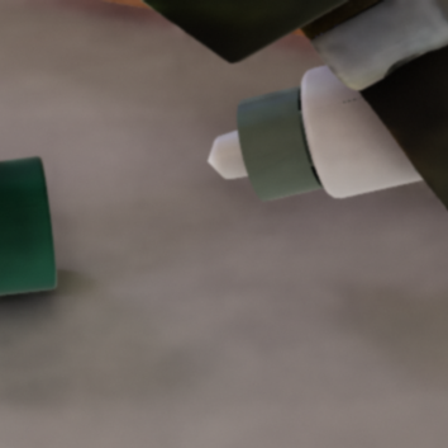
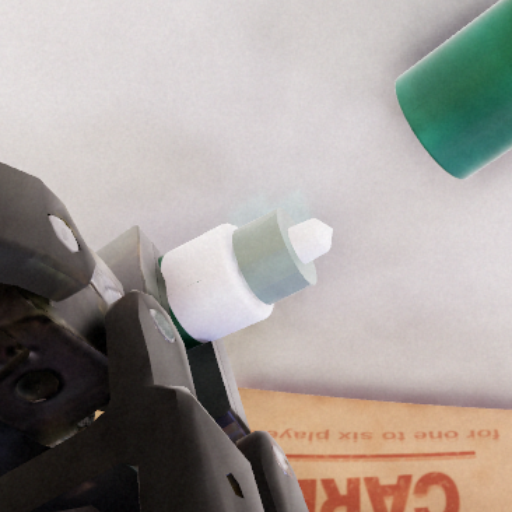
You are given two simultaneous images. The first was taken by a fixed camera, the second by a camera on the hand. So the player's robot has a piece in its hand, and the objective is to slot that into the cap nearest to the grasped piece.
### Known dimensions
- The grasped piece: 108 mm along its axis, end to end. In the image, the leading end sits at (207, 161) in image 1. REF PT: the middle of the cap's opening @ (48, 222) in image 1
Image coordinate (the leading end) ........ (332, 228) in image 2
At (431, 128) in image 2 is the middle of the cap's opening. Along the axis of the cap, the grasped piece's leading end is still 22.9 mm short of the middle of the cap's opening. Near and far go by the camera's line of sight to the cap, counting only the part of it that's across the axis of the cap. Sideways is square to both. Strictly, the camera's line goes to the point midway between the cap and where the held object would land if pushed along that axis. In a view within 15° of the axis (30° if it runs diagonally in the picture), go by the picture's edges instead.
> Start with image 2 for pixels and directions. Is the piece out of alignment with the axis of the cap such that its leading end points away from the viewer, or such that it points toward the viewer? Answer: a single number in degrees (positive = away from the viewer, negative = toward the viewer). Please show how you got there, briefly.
Leading end at (332, 228)
30 mm back along its center line: (184, 299)
If it were straight, that would be at (219, 299)
The difference has a component of 37.1 px toward the viewer
At about 3.65 px/mm, that's 37.1 / 3.65 = 10.2 mm
Its back end leans asin(10.2 / 30) = 20° that way, so its leading end points away from the viewer
=> 20

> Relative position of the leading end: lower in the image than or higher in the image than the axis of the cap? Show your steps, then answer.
Leading end at (332, 228), cap at (431, 128)
Gap along the axis ≈ 22.9 mm
Pushed straight in, it lands at (442, 157)
Its miss has a component of 29.7 px toward the bottom of the picture
Scale that way ≈ 6.71 px/mm
Offset = 29.7 / 6.71 = 4.4 mm
=> lower

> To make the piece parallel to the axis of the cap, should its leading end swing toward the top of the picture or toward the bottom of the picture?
up

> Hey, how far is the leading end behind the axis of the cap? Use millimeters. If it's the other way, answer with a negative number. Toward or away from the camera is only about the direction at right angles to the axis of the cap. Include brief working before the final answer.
Image 2: leading end at (332, 228), cap at (431, 128)
Image 1: leading end at (207, 161), cap at (48, 222)
Let g be the gap along the axis, d the offset away from image 2's camera, and s the offset downward in image 2
s ≈ 4.4 mm
In image 2 it looks 22.9 mm out along the axis: 0.96 g - 0.29 d + 0.01 s = 22.9
In image 1 it looks -5.7 mm across the axis (down is positive): 0.59 d - 0.81 s = -5.7
Solving: g = 22.7 mm, d = -3.6 mm
=> -3.6

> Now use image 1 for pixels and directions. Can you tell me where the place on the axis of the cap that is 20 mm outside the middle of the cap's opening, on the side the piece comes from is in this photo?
(192, 204)

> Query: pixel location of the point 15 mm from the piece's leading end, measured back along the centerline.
(311, 137)

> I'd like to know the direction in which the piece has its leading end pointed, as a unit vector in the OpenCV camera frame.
[-0.92, 0.20, 0.34]

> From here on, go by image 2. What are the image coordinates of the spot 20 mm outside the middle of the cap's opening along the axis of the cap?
(339, 192)

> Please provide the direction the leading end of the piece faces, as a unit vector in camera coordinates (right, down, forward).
[0.80, -0.41, -0.44]

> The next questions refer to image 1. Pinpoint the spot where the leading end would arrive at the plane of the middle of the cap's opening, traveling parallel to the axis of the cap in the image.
(44, 181)

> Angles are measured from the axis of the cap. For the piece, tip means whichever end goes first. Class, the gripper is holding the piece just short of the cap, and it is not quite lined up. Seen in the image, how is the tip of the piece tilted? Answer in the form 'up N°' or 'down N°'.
down 6°

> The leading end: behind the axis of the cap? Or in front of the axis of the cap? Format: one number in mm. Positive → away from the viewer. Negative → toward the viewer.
-0.3
